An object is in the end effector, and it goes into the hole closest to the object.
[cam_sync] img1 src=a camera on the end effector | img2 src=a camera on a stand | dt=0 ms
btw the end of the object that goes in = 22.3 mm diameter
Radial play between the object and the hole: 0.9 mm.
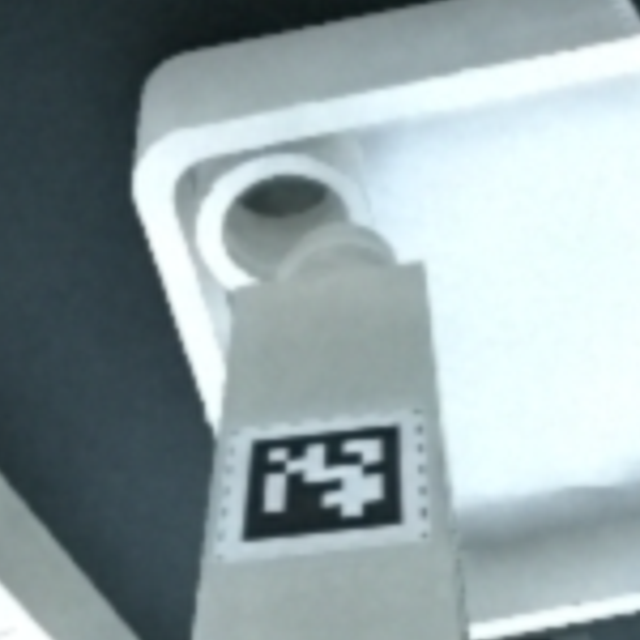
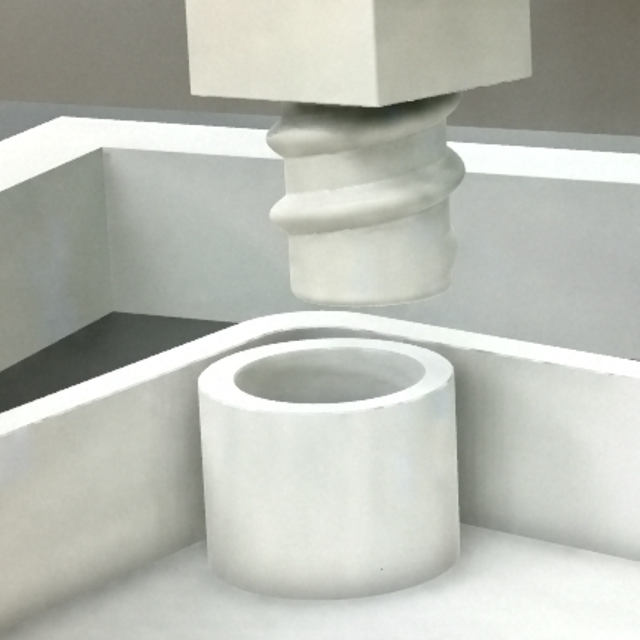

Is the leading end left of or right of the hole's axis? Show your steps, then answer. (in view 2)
Leading end at [372, 292], hole at [328, 374]
Gap along the axis ≈ 12.6 mm
Pushed straight in, it lands at [376, 389]
Its miss has a component of 47.4 px right
Scale that way ≈ 7.91 px/mm
Offset = 47.4 / 7.91 = 6.0 mm
Answer: Right
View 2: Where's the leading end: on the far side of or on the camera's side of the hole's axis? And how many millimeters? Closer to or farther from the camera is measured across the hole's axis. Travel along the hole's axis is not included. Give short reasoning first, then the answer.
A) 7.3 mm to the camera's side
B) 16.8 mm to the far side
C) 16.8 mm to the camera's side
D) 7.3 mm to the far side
View 2: leading end at [372, 292], hole at [328, 374]
View 1: leading end at [343, 269], hole at [287, 232]
Let g be the gap along the axis, d the offset away from view 2's camera, and s the offset to the right in view 2
s ≈ 6.0 mm
In view 2 it looks 9.9 mm out along the axis: 0.96 g + 0.29 d = 9.9
In view 1 it looks 9.4 mm across the axis (right is positive): -0.74 d + 0.67 s = 9.4
Solving: g = 12.5 mm, d = -7.3 mm
Answer: A
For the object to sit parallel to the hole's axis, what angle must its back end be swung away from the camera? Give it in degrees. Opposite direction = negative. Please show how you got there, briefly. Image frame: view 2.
If it were straight, the object would be seen about 75° from end-on
It's seen about 79° from end-on
Its back end leans 79 - 75 = 4° away from the camera, so its leading end points towards the camera
Answer: -4
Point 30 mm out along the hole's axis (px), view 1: [294, 327]
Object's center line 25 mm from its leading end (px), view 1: [343, 347]
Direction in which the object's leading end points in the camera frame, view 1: [-0.03, -0.58, 0.81]
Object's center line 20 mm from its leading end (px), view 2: [364, 133]
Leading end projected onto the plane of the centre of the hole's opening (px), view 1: [338, 231]
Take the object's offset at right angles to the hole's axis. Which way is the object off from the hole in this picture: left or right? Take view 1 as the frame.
right
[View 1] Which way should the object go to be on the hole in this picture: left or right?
left
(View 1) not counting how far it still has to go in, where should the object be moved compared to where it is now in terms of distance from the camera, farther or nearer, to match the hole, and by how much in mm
nearer, 0.8 mm
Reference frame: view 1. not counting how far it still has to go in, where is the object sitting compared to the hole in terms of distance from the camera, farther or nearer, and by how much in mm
farther, 0.8 mm
